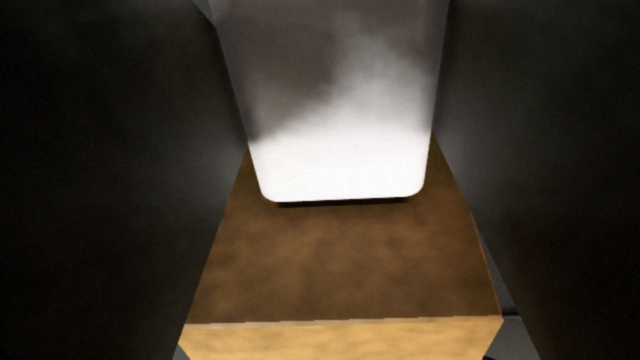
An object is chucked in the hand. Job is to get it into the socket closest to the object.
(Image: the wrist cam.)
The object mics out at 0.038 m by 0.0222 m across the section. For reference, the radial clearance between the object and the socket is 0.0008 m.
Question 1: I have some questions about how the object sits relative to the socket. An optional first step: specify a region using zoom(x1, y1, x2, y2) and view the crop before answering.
zoom(180, 0, 500, 320)
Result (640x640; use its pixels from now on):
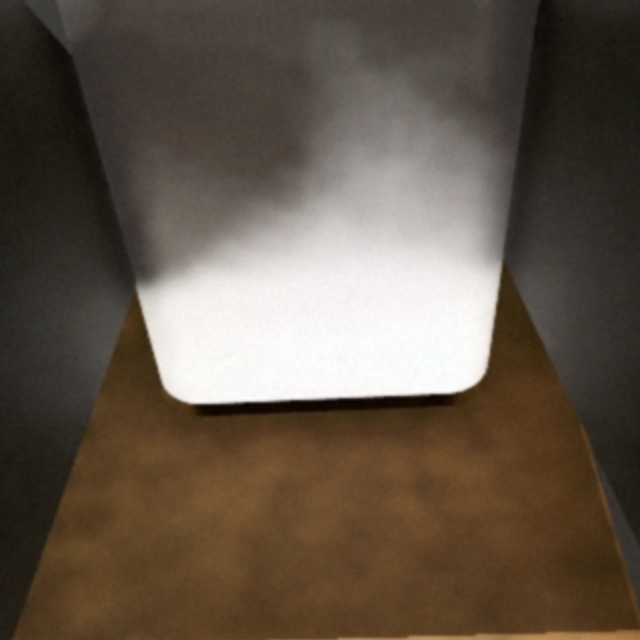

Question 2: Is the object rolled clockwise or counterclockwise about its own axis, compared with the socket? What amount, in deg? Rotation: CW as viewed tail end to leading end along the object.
Clockwise, 1 degree

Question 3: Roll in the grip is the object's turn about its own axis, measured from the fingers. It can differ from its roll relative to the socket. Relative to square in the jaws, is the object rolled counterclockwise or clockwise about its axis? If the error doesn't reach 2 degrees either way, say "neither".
neither

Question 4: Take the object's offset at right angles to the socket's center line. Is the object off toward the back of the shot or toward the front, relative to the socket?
Toward the front

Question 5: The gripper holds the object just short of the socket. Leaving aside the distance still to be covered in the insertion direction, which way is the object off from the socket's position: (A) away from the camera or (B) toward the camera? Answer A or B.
B

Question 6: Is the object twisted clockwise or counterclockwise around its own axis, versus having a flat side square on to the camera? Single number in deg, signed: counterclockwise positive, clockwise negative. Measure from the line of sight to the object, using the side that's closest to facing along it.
-1

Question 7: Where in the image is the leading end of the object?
(321, 329)

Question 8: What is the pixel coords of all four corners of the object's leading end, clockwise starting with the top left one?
(174, 275), (467, 260), (494, 392), (156, 406)

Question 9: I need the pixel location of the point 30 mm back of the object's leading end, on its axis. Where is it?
(307, 109)

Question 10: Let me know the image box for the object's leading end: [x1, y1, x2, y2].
[156, 260, 494, 406]

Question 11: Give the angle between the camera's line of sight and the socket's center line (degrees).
44 degrees

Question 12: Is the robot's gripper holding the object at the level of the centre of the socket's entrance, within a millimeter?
No

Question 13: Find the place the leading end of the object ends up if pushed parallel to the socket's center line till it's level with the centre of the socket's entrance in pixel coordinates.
(322, 354)

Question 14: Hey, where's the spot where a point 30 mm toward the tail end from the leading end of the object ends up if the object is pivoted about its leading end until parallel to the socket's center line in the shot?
(311, 109)

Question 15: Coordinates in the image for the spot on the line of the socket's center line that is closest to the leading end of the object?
(320, 313)

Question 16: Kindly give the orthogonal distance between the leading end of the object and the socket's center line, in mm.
2.7 mm
